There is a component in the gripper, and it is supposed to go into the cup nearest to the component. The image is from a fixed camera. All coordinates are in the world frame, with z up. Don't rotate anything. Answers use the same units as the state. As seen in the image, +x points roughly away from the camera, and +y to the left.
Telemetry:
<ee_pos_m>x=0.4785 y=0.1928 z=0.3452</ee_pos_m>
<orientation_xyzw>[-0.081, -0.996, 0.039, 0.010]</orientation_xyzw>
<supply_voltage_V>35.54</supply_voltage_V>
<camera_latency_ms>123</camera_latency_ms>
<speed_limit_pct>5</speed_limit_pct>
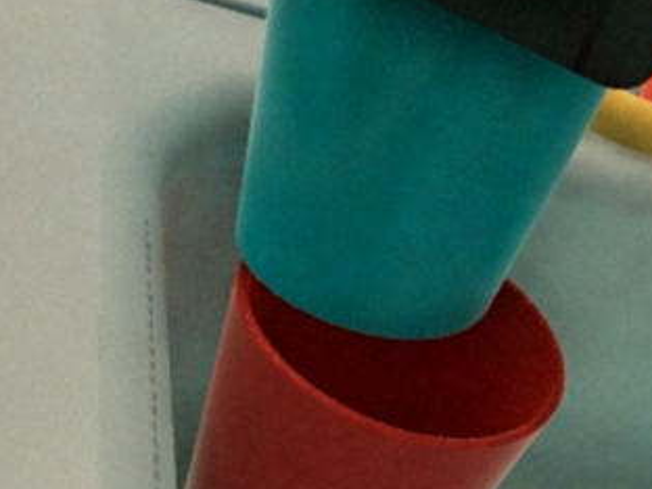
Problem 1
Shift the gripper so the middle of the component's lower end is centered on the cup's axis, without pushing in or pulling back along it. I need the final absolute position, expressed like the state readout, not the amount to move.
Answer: x=0.4762 y=0.1852 z=0.3452
